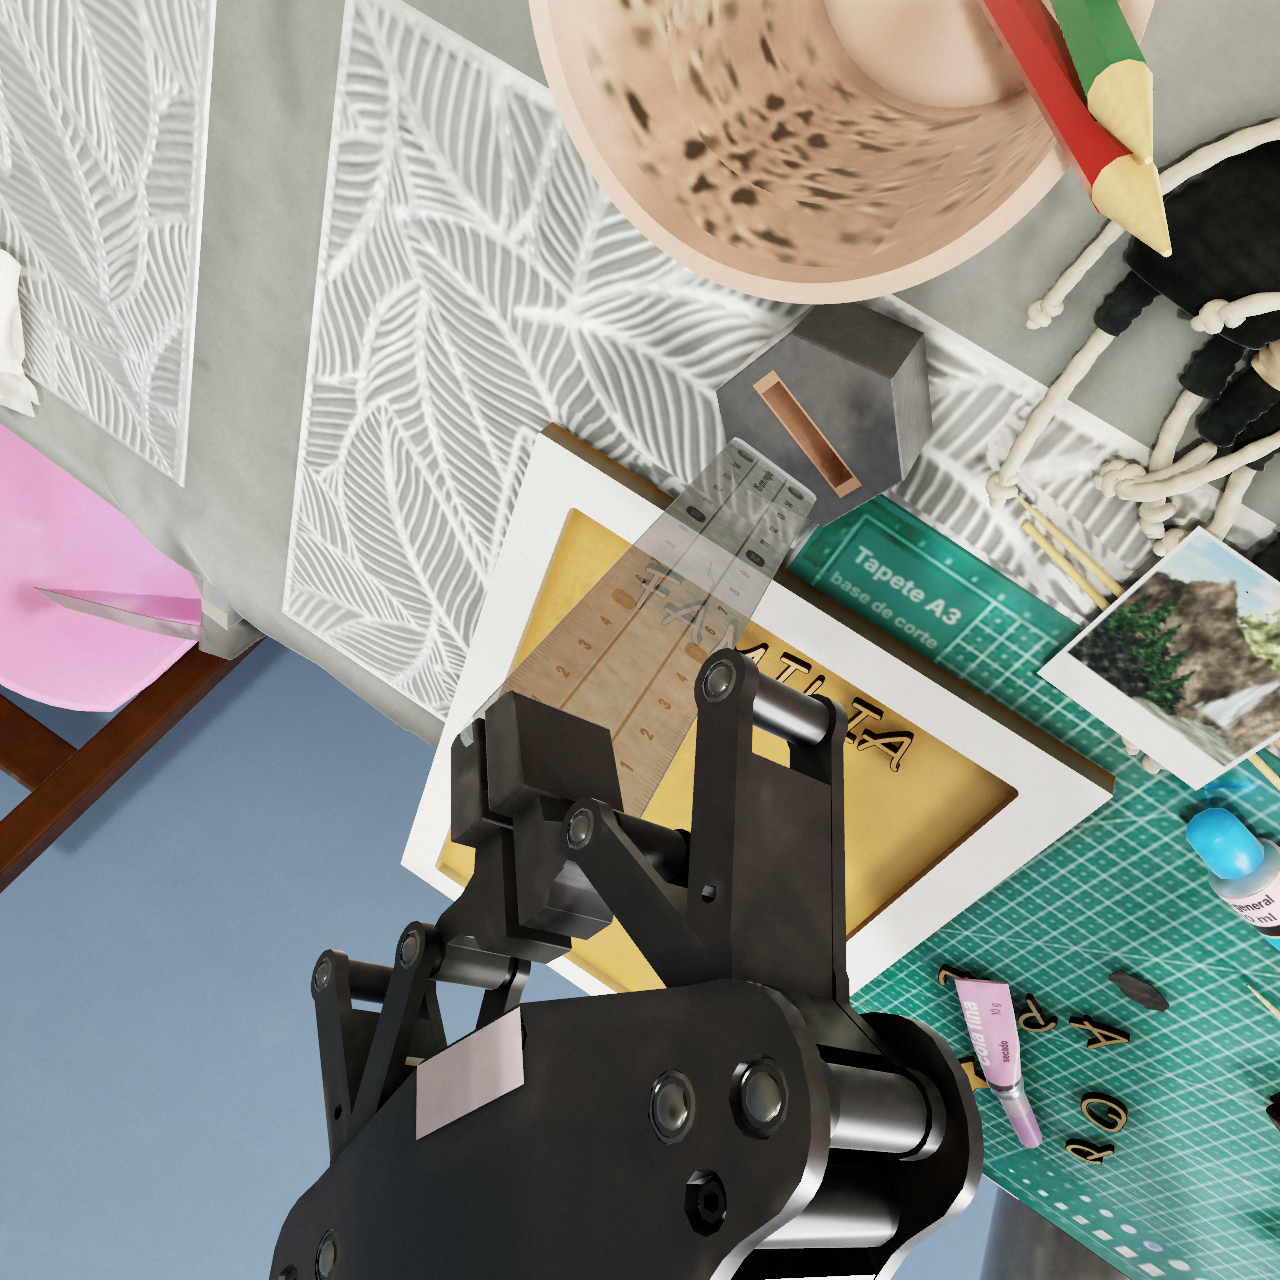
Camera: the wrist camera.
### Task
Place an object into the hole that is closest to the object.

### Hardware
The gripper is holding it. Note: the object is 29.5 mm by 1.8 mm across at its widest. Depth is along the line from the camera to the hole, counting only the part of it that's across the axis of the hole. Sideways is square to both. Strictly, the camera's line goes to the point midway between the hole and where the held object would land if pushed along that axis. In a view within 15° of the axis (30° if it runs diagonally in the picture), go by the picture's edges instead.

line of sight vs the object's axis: 20.1°
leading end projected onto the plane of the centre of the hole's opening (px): [780, 460]
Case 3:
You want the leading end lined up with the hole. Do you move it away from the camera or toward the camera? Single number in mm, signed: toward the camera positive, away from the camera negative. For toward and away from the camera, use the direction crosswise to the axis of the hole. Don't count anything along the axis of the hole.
12
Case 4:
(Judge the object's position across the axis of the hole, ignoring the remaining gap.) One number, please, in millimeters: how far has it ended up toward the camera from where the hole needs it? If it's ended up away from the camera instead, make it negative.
-12 mm
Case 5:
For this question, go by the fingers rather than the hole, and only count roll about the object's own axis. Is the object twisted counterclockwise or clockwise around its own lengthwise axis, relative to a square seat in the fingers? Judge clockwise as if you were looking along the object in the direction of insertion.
counterclockwise
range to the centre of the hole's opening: 28.6 cm
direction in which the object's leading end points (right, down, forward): [0.32, -0.43, 0.84]
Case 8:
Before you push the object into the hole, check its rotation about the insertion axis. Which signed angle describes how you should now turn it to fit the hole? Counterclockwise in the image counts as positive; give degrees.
-17.0°
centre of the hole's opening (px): [807, 435]
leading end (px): [775, 468]
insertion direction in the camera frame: [0.44, -0.57, 0.69]
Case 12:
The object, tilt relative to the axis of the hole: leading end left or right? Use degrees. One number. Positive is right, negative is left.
-0.7
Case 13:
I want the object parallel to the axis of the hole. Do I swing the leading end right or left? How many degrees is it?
0.7° right
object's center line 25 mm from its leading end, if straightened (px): [743, 509]
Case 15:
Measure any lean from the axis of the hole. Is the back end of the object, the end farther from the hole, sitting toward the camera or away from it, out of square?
Toward the camera
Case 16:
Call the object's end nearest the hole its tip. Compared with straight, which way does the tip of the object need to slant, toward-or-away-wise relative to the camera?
Toward the camera
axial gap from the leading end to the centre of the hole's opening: 5 mm
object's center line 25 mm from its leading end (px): [755, 494]
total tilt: 13.3°
